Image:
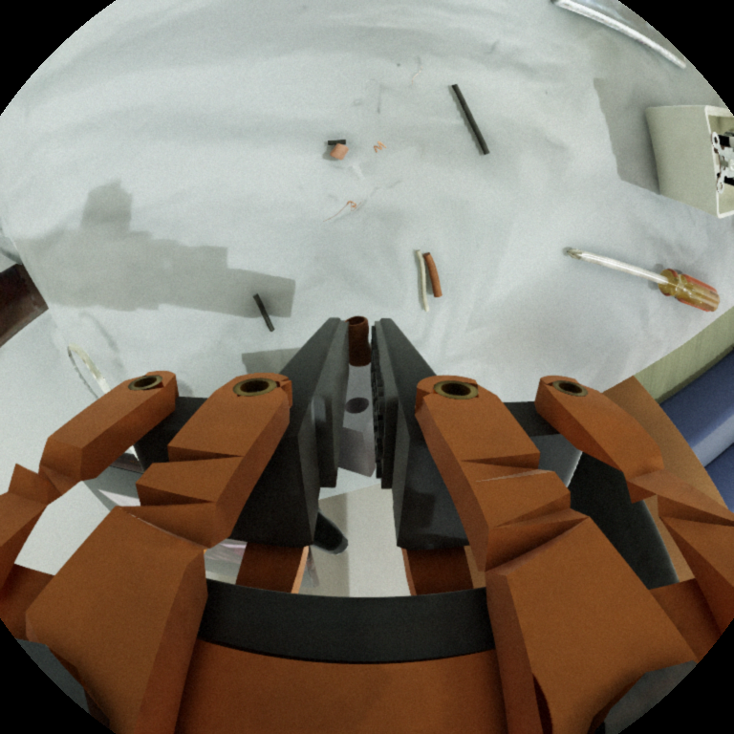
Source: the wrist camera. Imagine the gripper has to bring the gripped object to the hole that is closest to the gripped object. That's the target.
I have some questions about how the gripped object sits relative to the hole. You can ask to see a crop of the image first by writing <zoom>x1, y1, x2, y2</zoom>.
<zoom>290, 290, 450, 450</zoom>
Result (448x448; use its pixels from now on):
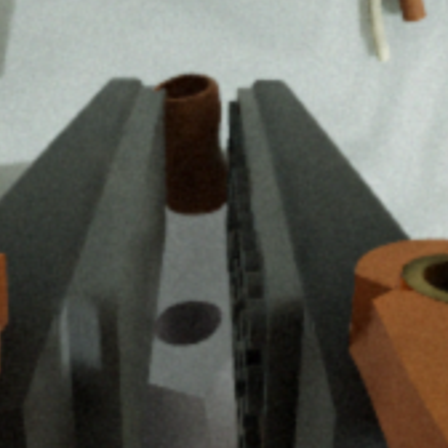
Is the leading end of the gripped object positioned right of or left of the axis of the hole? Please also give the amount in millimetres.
Right, 4 mm
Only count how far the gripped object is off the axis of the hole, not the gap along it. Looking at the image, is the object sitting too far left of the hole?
No
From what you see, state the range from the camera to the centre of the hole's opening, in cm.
13.3 cm
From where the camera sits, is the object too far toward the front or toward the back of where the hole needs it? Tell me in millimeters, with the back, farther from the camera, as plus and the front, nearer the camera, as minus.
-4 mm
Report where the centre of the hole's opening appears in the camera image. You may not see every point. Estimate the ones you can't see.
(188,322)
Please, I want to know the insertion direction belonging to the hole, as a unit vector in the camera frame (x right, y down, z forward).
[0.11, 0.81, 0.57]
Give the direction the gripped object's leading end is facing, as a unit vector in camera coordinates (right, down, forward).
[0.09, 0.81, 0.58]
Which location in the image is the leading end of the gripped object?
(199,202)
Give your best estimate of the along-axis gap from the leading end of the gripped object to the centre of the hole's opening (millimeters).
25 mm
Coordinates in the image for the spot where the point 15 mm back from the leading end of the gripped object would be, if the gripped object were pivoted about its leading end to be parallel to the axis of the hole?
(185,103)
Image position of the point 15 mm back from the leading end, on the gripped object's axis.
(187,104)
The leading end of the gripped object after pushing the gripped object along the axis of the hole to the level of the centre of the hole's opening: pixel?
(219,337)
